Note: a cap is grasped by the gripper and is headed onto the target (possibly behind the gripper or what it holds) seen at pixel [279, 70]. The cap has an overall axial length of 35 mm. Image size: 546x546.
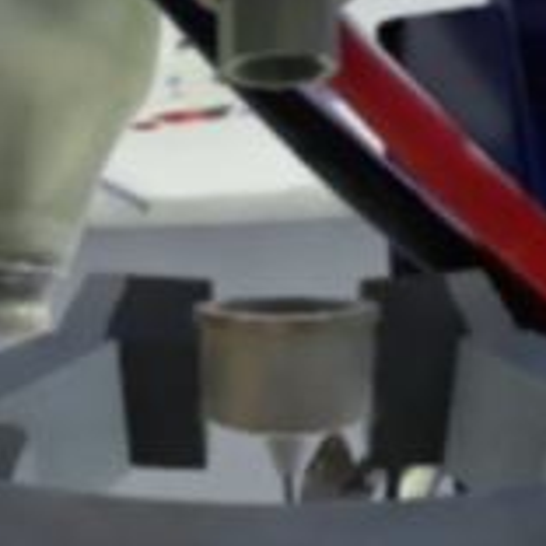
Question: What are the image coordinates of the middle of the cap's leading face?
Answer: [286, 306]
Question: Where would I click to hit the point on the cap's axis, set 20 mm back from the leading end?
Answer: [287, 479]
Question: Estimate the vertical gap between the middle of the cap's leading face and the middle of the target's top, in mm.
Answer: 26.3 mm
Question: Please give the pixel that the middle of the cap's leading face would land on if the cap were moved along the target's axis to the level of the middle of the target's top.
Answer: [278, 75]
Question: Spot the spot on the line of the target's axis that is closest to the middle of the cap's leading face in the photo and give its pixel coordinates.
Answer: [288, 306]
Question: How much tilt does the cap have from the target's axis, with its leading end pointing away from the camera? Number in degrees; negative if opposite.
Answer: -7
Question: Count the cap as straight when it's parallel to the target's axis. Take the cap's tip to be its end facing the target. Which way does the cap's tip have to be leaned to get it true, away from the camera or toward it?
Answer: Away
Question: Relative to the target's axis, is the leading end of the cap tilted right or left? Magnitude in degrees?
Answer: right, 1 deg
